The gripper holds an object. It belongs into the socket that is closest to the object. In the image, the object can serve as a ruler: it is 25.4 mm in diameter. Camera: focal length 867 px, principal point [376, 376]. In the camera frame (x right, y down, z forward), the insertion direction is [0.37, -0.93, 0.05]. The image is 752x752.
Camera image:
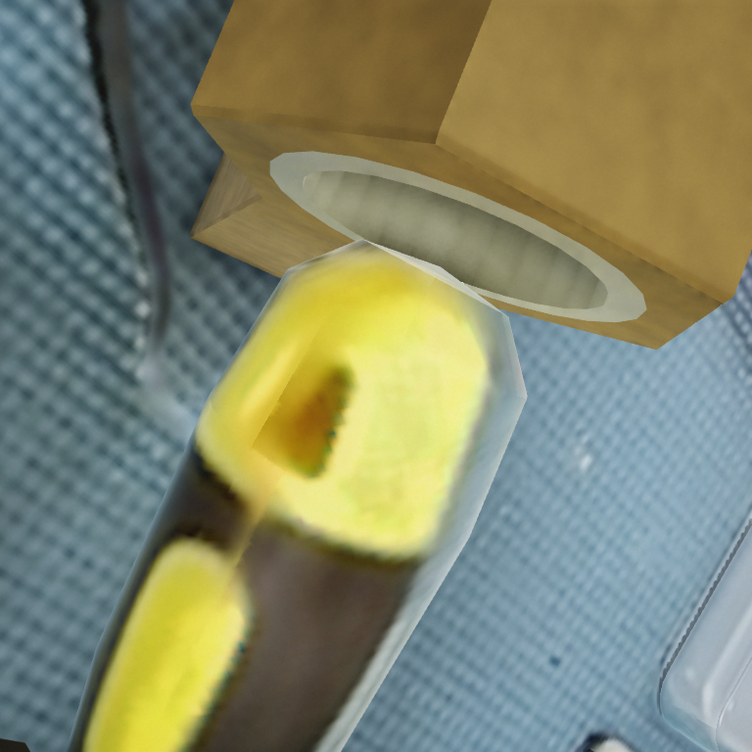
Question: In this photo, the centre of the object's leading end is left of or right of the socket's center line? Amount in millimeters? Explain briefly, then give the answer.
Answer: Leading end at [439, 266], socket at [451, 245]
Gap along the axis ≈ 2.0 mm
Pushed straight in, it lands at [449, 244]
Its miss has a component of 2.8 px left
Scale that way ≈ 12.16 px/mm
Offset = 2.8 / 12.16 = 0.2 mm
So: 0.2 mm left

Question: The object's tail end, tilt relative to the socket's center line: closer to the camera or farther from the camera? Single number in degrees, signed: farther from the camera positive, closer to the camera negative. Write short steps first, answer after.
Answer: If it were straight, the object would be seen about 79° from end-on
It's seen about 90° from end-on
Its tail end leans 90 - 79 = 11° farther from the camera, so its leading end points closer to the camera
So: +11

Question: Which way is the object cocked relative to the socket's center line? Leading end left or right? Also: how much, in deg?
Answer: 6° right

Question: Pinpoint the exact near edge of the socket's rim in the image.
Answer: [468, 203]

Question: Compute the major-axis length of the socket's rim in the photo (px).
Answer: 329

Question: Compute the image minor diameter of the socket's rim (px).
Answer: 75

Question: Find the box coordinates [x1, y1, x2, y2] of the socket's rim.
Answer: [302, 170, 609, 309]

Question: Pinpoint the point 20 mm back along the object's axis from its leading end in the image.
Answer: [331, 476]

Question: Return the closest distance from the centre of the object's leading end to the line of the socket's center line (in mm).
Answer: 0.3
